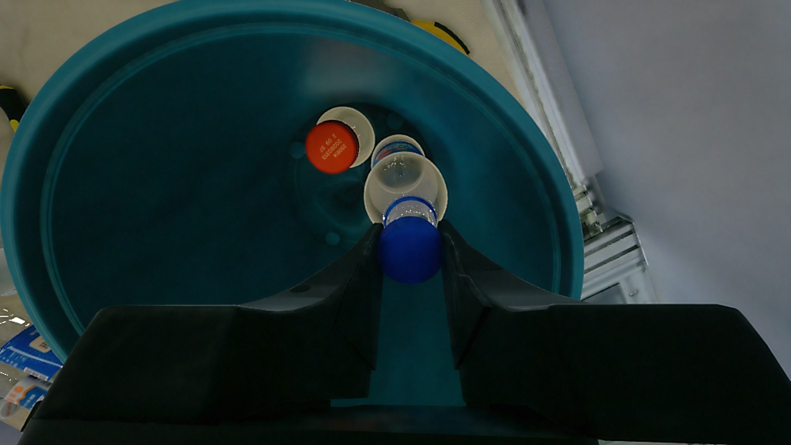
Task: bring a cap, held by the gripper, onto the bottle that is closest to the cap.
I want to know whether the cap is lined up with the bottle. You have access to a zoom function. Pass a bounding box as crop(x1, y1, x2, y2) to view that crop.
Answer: crop(360, 190, 480, 310)
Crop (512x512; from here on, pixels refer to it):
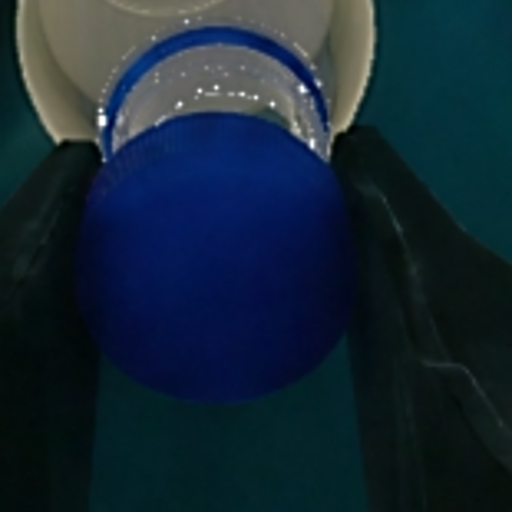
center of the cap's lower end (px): [214, 235]
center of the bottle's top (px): [224, 177]
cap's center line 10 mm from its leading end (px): [215, 277]
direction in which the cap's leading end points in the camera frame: [0.04, -0.37, 0.93]
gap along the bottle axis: 14.7 mm
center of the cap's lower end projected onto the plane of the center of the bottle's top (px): [206, 182]
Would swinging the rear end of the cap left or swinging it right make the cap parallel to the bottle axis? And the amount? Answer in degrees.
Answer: right, 4 degrees
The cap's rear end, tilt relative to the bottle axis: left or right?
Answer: left
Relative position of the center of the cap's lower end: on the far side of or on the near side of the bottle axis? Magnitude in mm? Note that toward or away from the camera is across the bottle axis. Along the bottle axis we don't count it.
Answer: far side, 0.2 mm
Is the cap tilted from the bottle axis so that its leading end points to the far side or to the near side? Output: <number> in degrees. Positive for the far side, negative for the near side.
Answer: +1
